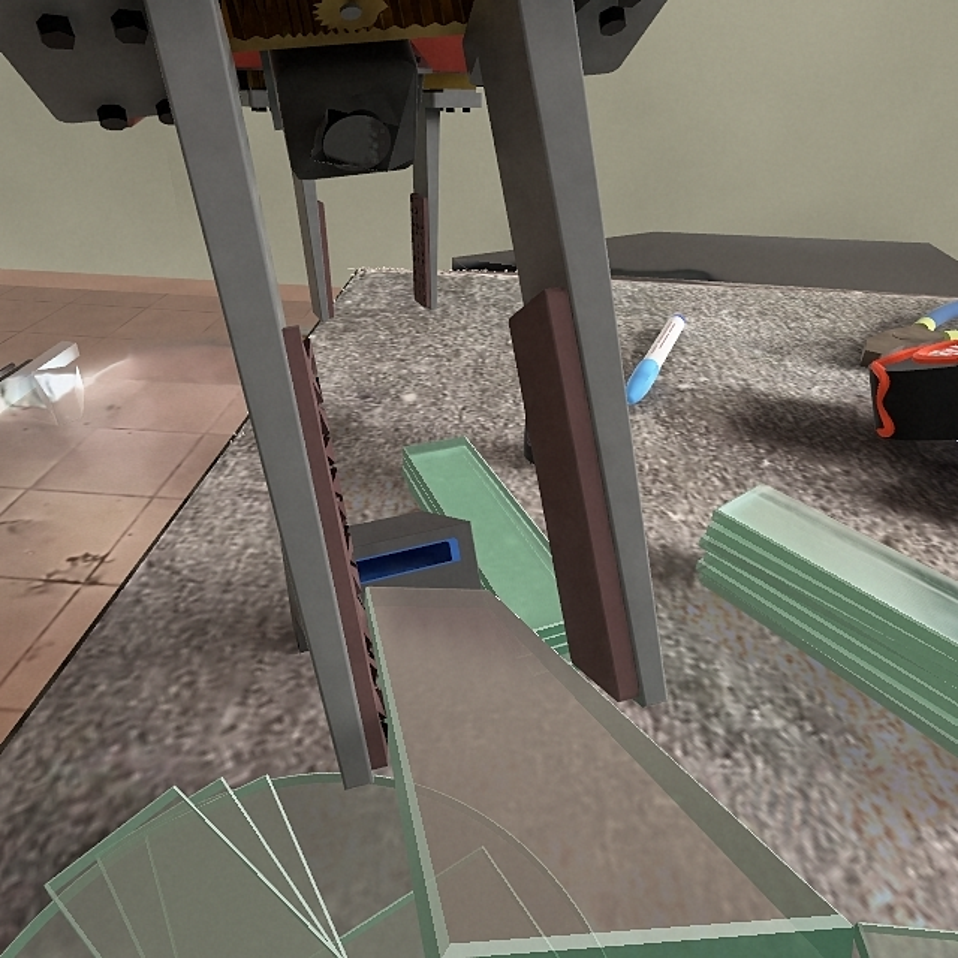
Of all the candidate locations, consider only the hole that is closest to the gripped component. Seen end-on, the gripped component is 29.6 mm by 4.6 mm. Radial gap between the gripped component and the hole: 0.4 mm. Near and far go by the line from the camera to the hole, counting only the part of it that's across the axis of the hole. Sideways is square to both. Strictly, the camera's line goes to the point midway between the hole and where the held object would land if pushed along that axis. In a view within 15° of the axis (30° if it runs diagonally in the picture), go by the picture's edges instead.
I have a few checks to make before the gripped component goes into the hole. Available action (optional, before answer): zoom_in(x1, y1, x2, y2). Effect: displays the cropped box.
zoom_in(230, 420, 760, 950)
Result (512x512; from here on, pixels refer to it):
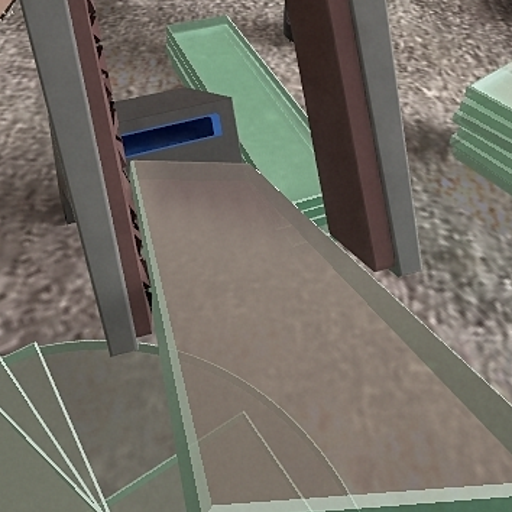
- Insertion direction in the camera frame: [-0.35, -0.02, 0.94]
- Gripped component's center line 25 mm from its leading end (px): [206, 195]
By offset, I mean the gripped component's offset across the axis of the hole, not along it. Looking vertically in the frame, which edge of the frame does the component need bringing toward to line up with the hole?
The top edge
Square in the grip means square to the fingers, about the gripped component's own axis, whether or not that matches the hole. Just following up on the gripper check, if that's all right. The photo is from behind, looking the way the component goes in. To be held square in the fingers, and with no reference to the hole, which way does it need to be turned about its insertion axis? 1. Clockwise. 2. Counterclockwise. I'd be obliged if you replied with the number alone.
2
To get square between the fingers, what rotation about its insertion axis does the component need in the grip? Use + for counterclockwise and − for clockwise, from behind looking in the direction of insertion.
14.5°
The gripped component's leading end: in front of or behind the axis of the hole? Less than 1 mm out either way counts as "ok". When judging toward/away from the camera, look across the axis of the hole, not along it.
Behind
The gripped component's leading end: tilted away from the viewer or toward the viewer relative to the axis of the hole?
Away
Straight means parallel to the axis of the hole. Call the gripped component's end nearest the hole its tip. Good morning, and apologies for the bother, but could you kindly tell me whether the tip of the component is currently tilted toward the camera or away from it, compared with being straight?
Away
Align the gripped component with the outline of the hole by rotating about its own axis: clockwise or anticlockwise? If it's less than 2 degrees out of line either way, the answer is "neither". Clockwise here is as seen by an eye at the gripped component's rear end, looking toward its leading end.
Anticlockwise
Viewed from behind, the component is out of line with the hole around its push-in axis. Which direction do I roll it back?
Counterclockwise
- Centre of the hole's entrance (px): [160, 137]
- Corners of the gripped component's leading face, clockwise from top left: [130, 159], [251, 162], [250, 181], [129, 178]
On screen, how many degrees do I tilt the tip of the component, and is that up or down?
5.9°, down
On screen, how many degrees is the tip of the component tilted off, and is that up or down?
5.9°, up
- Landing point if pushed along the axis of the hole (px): [169, 157]
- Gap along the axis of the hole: 21.1 mm
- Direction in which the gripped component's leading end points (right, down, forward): [-0.20, -0.04, 0.98]
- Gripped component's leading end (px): [191, 170]
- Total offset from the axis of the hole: 6.0 mm
